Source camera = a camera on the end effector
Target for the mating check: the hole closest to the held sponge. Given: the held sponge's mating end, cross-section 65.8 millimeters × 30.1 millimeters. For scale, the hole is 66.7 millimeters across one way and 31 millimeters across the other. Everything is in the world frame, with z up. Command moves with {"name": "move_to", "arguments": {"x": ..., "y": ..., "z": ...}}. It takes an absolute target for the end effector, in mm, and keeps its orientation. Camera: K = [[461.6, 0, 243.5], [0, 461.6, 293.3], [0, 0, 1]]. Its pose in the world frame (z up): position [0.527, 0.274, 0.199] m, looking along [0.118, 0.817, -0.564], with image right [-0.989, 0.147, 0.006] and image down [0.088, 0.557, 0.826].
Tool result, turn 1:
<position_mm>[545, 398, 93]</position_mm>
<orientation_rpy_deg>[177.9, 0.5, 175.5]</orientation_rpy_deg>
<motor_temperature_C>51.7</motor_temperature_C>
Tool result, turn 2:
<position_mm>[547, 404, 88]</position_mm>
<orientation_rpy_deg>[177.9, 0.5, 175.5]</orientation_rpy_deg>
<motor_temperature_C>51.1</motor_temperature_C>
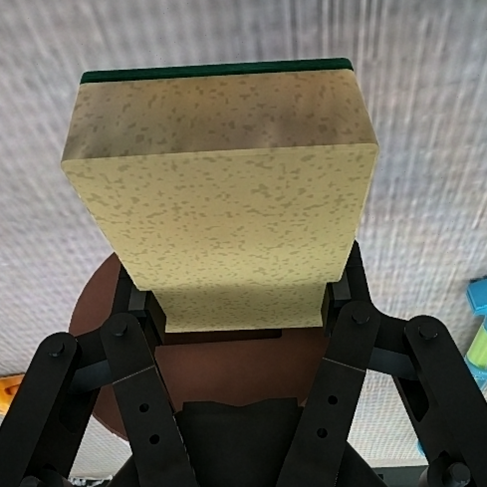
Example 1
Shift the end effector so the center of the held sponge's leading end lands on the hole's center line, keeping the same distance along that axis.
{"name": "move_to", "arguments": {"x": 566, "y": 404, "z": 90}}
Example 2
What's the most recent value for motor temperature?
51.1 C
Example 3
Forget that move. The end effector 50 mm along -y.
{"name": "move_to", "arguments": {"x": 547, "y": 354, "z": 88}}
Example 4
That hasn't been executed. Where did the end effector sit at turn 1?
[545, 398, 93]
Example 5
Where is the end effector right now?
[547, 404, 88]
